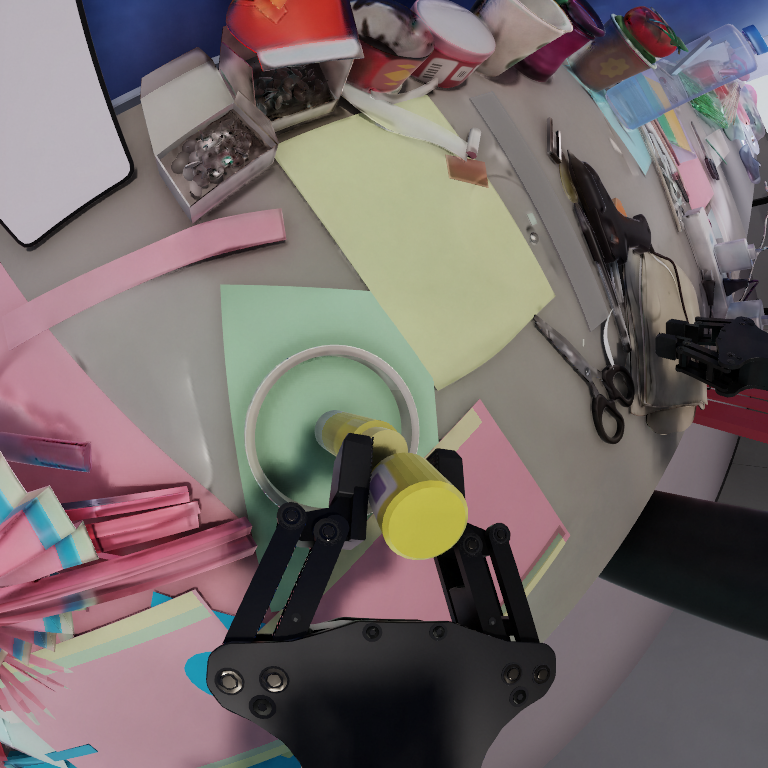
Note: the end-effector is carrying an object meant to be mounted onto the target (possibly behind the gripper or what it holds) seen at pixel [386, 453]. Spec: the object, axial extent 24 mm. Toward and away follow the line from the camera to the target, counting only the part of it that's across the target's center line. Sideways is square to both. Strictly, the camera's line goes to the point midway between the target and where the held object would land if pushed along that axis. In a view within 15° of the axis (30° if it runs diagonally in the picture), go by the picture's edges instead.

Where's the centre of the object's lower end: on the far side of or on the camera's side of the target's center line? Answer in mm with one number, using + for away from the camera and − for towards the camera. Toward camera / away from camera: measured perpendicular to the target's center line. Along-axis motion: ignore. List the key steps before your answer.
Leading end at (402, 487), target at (386, 453)
Gap along the axis ≈ 22.2 mm
Pushed straight on, it lands at (373, 470)
Its miss has a component of 3.8 px towards the camera
Scale that way ≈ 2.67 px/mm
Offset = 3.8 / 2.67 = 1.4 mm
So: -1.4
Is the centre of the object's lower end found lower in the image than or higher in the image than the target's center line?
lower
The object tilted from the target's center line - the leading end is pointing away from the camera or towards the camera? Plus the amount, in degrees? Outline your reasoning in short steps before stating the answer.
Leading end at (402, 487)
20 mm back along its center line: (423, 517)
If it were straight, that would be at (438, 507)
The difference has a component of 8.7 px towards the camera
At about 3.4 px/mm, that's 8.7 / 3.4 = 2.6 mm
Its rear end leans asin(2.6 / 20) = 7° that way, so its leading end points away from the camera
So: away, 7°
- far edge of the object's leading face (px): (431, 501)
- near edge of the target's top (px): (366, 442)
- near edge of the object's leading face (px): (371, 471)
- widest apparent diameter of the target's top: 48 px
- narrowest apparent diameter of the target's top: 42 px
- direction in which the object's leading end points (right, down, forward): [-0.20, -0.10, 0.97]
